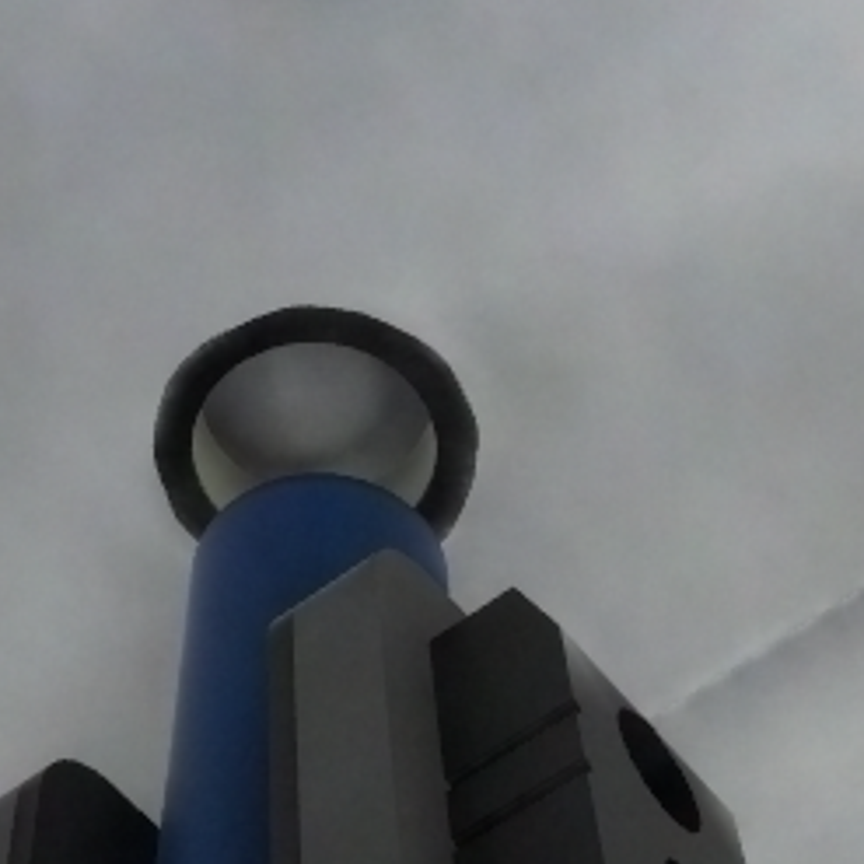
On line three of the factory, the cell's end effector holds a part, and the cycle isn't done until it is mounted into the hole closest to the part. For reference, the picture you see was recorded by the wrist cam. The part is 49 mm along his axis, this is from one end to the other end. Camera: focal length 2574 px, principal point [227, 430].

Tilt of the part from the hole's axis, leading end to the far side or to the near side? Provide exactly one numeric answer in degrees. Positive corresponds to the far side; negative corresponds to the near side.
0

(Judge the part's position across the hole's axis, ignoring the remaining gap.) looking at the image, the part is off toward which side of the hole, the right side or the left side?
the right side

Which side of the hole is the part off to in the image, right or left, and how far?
Right, 1 mm

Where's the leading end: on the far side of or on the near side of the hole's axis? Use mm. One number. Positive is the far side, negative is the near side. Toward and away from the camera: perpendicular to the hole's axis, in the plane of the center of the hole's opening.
-5

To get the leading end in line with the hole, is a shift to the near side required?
No

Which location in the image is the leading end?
[319, 580]

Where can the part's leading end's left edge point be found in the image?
[190, 575]

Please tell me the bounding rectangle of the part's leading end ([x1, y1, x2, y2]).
[191, 469, 447, 686]

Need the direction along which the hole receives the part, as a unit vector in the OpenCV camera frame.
[0.05, -0.48, 0.88]

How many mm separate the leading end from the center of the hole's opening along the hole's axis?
25 mm

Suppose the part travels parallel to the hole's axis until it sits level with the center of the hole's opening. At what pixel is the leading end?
[325, 389]
